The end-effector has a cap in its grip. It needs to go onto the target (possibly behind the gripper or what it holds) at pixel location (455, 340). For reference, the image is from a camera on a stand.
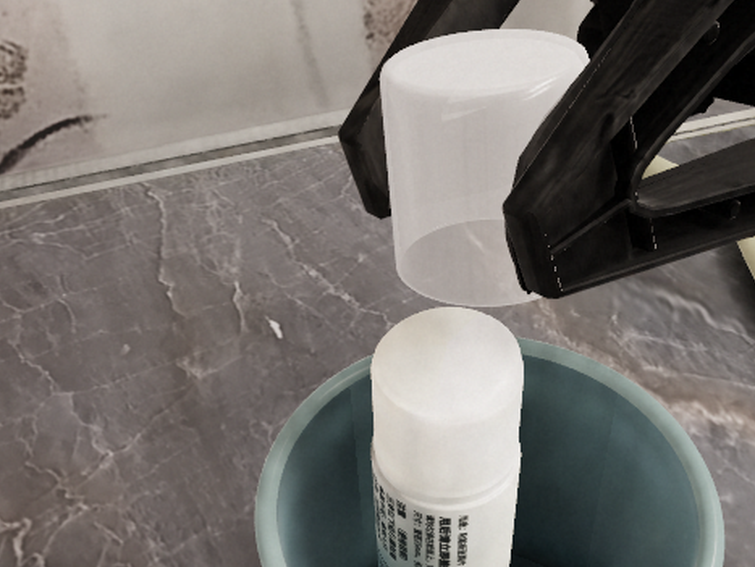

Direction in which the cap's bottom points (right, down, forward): [0.13, 0.84, 0.52]
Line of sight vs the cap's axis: 61.4°
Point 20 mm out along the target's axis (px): (456, 237)

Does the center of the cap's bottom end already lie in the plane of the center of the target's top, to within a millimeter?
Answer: No
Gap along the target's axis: 0.018 m
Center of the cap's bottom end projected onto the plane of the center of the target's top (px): (485, 349)

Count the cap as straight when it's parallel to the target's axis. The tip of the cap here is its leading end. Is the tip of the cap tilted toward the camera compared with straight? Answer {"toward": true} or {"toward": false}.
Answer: {"toward": true}

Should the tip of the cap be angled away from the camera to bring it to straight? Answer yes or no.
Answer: yes

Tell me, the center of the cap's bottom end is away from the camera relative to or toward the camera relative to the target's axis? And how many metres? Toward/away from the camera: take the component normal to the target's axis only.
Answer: 0.002 m toward

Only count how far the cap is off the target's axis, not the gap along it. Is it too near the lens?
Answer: Yes
